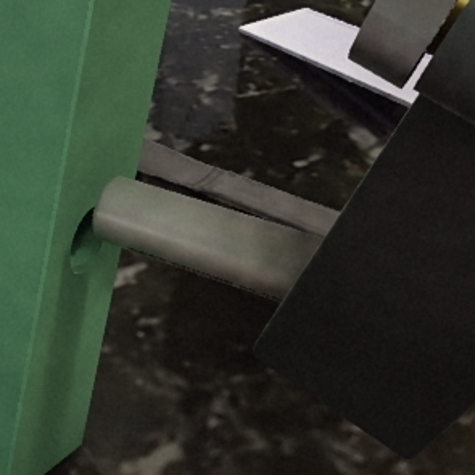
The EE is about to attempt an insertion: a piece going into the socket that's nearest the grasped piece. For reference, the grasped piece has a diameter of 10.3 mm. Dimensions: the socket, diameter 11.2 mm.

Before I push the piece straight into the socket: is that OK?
Not yet. Shift the piece 6 mm down in the image and 5 mm away from the camera. Then slide it straight in.
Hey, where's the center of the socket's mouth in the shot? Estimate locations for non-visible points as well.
x=88, y=240
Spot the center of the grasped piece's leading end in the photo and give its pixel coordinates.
x=106, y=207
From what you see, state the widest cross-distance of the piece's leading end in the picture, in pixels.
68 px
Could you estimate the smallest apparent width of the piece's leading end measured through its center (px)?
27 px
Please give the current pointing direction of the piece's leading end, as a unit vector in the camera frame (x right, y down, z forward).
[-0.86, -0.29, 0.42]
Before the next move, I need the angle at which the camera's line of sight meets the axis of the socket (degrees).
66 deg
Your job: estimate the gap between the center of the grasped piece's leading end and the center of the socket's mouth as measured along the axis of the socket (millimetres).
3 mm
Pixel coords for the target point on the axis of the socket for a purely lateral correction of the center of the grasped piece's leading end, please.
x=106, y=246
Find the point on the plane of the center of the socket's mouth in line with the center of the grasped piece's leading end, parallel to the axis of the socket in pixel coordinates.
x=88, y=201
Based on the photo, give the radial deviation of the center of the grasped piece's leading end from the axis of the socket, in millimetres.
7 mm
